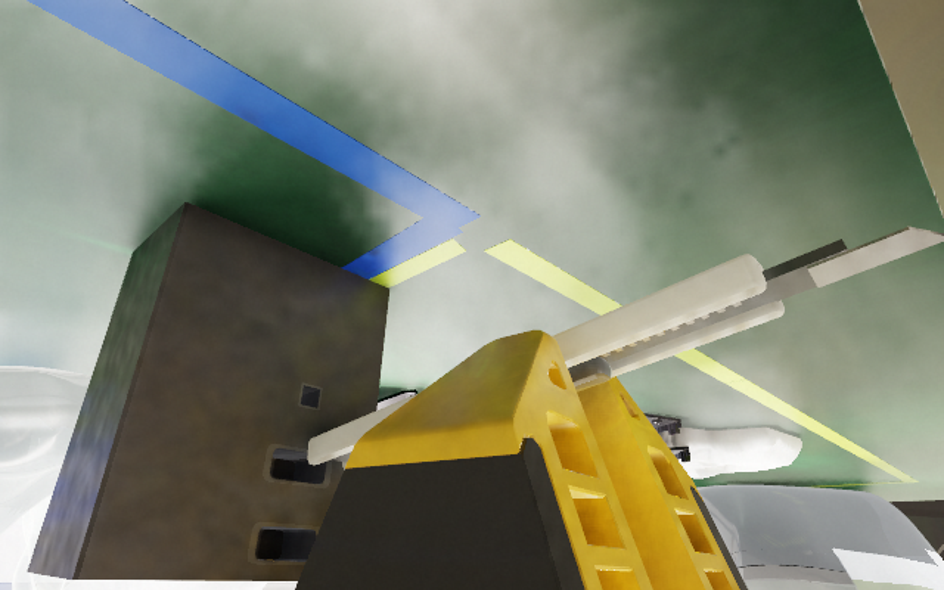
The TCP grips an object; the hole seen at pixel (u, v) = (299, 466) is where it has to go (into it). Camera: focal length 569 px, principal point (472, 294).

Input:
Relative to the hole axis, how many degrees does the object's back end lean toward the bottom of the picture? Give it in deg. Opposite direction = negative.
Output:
-8

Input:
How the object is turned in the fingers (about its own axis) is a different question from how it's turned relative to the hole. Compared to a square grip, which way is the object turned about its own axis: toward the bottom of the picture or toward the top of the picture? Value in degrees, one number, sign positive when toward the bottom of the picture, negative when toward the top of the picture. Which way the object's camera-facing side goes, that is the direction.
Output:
0

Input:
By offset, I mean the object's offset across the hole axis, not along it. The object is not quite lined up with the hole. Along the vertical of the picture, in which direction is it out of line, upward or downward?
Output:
Upward

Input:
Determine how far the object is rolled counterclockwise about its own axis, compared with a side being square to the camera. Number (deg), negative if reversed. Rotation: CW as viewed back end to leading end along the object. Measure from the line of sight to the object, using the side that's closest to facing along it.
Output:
-26

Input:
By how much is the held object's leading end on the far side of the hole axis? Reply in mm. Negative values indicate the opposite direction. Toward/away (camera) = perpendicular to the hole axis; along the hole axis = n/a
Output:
8

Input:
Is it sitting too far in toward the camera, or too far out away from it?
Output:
Too far out away from it

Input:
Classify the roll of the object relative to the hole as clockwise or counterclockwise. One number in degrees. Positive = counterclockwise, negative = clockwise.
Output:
0

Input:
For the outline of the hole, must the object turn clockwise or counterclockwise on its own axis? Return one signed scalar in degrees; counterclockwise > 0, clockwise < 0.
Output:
0

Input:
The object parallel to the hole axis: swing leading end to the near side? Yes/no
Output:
no

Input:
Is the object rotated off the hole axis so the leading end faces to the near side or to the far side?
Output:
near side
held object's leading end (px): (328, 456)
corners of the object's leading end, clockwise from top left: (306, 438), (351, 448), (350, 473), (304, 464)
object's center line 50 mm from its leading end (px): (470, 400)
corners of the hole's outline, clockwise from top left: (274, 447), (327, 456), (323, 485), (268, 477)
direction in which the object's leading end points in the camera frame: [-0.77, 0.39, 0.50]
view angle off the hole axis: 30 deg
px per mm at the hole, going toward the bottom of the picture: 3.9
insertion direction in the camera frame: [-0.72, 0.27, 0.64]
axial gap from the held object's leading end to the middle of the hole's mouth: 2 mm
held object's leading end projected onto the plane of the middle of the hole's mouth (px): (324, 457)
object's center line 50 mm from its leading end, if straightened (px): (458, 435)
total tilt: 11 deg
